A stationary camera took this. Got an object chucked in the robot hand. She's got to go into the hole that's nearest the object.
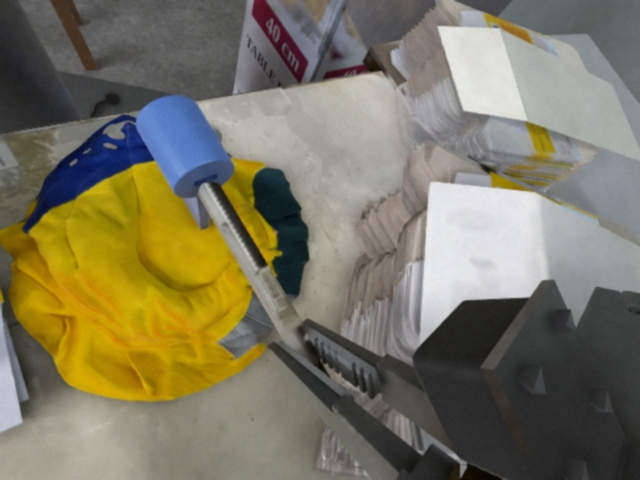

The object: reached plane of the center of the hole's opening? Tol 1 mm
Yes

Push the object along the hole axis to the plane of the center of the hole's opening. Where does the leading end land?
[205, 183]

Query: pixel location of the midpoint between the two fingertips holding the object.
[292, 342]

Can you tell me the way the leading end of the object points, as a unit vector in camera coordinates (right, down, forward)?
[-0.53, -0.83, 0.14]

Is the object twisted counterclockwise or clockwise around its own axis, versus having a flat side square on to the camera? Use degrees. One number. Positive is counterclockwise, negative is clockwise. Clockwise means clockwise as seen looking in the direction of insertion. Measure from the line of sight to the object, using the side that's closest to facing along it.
-22.0

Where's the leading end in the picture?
[206, 184]

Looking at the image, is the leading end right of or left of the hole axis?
Left

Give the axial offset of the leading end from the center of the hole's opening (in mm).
1 mm

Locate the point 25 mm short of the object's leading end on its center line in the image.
[232, 228]

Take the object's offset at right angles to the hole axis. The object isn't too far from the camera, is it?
Yes, it is.

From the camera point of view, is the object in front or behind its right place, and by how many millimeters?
Behind, 3 mm

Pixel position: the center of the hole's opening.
[205, 180]

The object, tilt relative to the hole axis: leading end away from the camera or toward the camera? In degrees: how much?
Away, 3.0°
